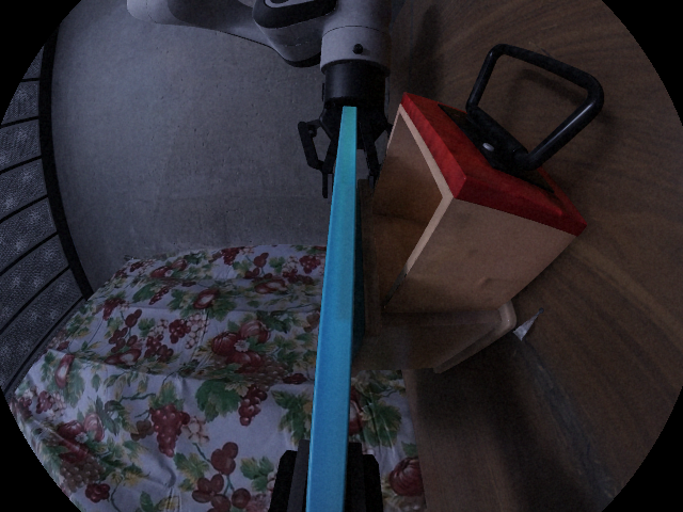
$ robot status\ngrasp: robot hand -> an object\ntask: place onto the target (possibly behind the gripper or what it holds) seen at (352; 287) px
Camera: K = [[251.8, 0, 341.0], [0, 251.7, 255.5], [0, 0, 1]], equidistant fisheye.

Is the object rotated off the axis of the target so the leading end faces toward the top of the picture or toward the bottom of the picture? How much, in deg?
1° down
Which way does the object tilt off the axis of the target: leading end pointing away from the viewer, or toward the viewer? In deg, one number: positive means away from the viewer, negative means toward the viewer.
-1
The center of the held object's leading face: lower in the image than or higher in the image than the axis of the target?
Lower
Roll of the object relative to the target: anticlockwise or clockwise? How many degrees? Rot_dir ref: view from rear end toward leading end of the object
4° clockwise
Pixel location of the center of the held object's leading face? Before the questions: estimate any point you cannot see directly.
(345, 303)
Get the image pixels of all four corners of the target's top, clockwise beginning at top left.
(358, 176), (364, 333), (346, 378), (347, 268)
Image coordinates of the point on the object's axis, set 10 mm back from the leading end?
(333, 302)
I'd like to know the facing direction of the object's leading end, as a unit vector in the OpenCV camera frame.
[1.00, 0.06, 0.00]
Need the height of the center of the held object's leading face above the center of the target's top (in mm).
7.7
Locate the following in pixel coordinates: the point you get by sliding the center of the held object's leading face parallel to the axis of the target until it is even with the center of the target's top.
(354, 303)
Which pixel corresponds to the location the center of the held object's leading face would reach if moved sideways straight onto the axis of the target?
(344, 286)
